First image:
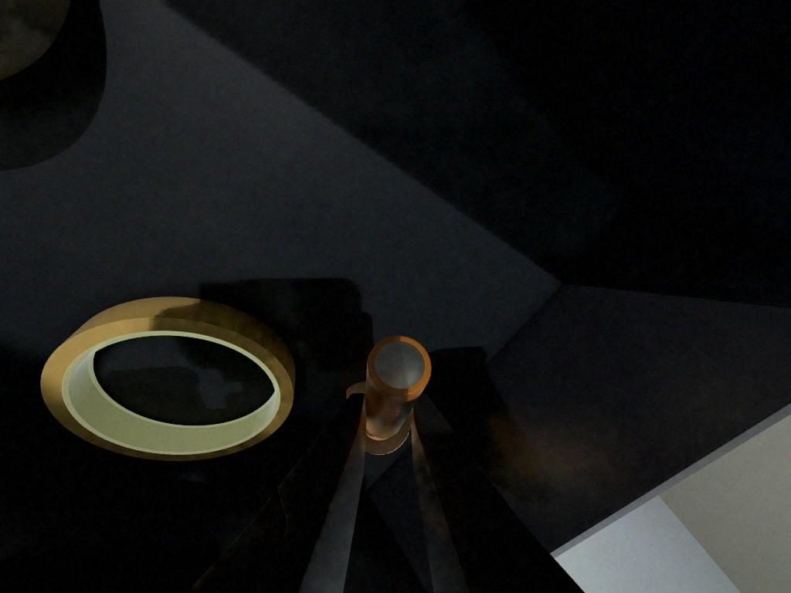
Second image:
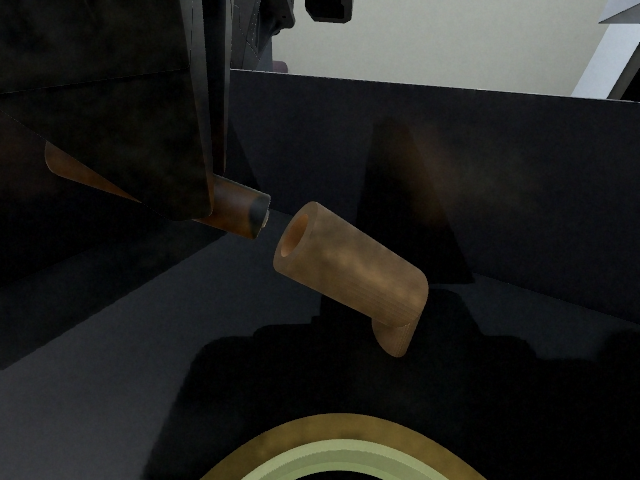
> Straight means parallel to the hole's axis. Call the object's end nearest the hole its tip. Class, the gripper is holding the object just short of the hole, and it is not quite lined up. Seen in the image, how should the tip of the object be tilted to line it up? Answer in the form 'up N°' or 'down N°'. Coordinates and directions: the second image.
down 10°
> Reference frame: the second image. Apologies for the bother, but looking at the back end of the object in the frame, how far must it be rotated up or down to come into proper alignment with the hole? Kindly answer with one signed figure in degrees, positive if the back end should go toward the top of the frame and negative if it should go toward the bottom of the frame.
+10°
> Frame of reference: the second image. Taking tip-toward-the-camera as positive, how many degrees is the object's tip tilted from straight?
6 degrees
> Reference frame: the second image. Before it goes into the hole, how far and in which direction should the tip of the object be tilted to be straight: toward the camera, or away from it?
6° away from the camera
